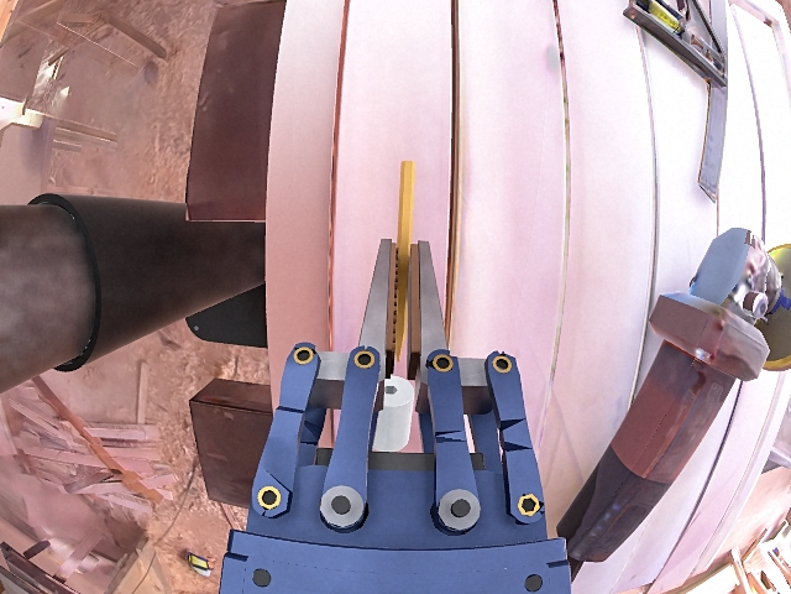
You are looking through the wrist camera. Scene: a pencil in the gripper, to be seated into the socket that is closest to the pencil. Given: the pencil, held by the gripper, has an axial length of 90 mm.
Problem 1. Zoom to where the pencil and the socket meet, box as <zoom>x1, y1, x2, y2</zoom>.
<zoom>290, 280, 440, 430</zoom>
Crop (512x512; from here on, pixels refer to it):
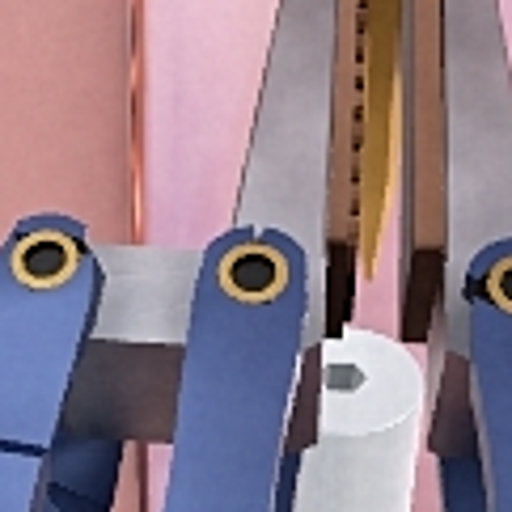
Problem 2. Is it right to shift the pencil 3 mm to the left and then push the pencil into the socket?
No. Tilt the pencil's back end 16 degrees nearer to the camera, pivoting on its leading end. Then make that move, and guide it straight in.
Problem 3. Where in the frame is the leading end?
(368,280)
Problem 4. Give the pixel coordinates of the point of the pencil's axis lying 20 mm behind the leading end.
(376,136)
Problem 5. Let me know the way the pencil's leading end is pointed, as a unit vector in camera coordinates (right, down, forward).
[-0.05, 0.99, 0.16]
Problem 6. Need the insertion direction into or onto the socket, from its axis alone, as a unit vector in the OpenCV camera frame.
[-0.06, 0.90, 0.43]
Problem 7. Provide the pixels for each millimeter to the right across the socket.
7.0
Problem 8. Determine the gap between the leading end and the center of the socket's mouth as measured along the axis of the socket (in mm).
17
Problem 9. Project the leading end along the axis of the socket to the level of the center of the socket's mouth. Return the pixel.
(361,378)
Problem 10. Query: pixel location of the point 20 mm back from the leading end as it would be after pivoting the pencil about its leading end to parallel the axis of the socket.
(377,152)
